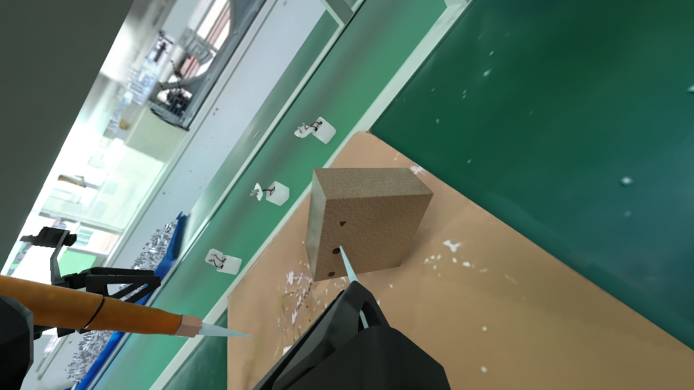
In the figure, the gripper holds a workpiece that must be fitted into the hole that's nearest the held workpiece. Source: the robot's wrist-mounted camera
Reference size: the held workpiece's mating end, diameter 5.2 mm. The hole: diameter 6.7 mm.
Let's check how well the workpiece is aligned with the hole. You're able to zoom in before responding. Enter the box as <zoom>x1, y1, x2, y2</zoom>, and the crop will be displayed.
<zoom>290, 210, 390, 310</zoom>
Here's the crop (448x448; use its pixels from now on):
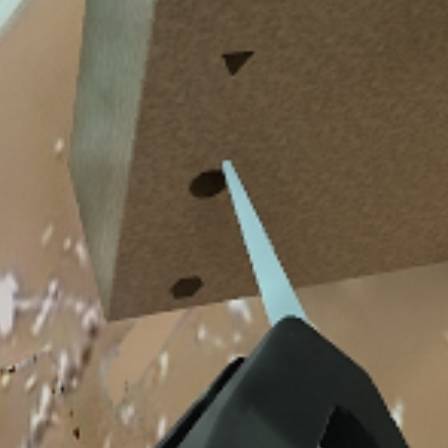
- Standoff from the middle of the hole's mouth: 3.0 mm
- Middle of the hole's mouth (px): [208, 184]

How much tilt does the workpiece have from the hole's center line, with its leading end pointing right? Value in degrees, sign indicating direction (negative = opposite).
0.1
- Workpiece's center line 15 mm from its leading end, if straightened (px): [256, 240]
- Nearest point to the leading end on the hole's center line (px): [214, 198]

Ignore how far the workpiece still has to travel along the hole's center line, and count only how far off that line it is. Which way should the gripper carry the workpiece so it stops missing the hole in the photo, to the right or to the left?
It should carry it to the left.
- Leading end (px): [226, 163]

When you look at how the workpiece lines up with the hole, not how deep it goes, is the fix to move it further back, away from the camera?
Yes
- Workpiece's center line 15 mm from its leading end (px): [256, 241]
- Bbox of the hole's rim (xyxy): [188, 169, 228, 198]
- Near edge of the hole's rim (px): [204, 172]
